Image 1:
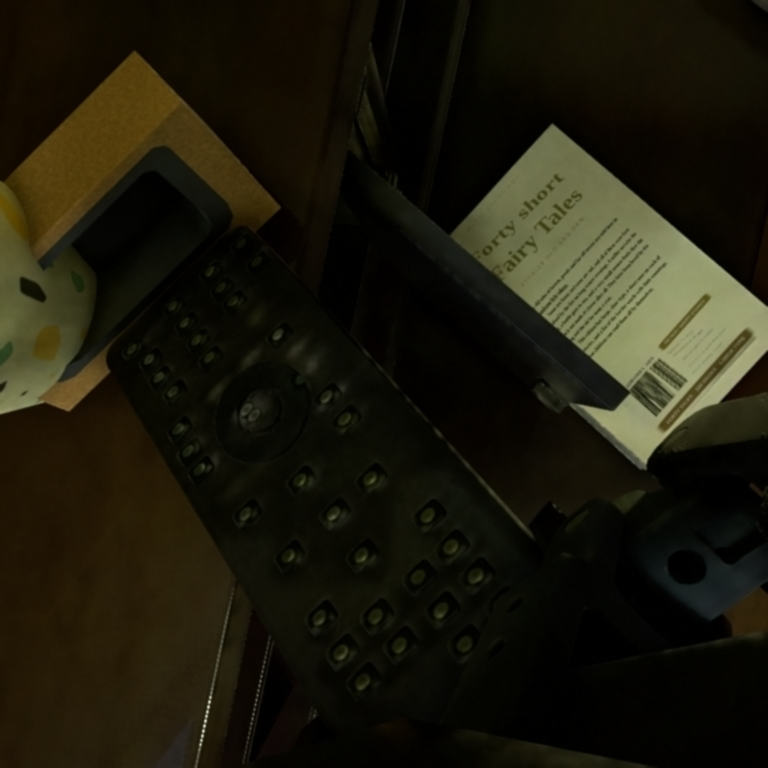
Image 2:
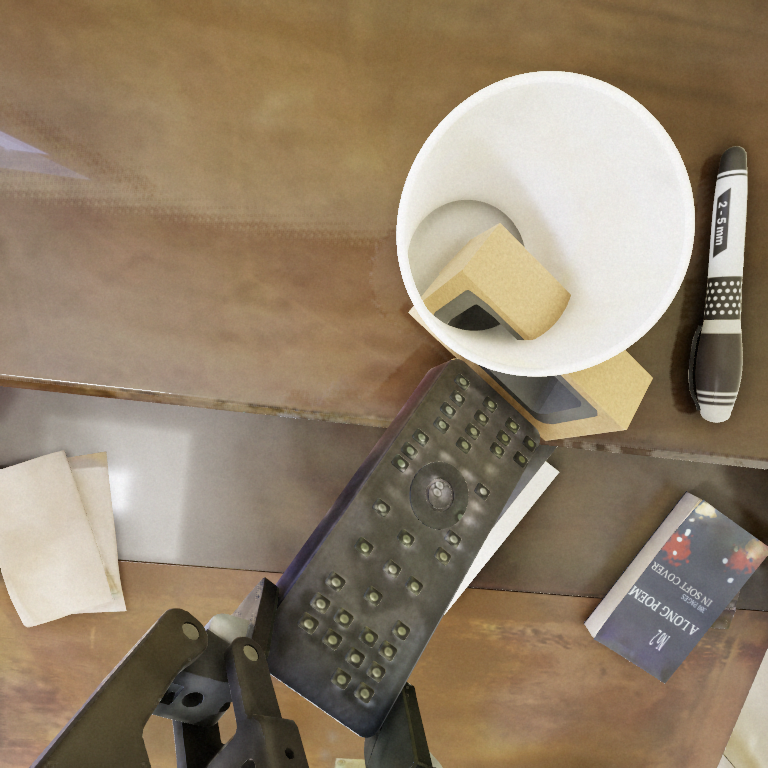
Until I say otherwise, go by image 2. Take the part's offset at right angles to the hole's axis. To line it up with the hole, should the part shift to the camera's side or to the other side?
the camera's side

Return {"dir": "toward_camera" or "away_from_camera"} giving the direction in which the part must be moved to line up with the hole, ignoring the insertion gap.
{"dir": "toward_camera"}
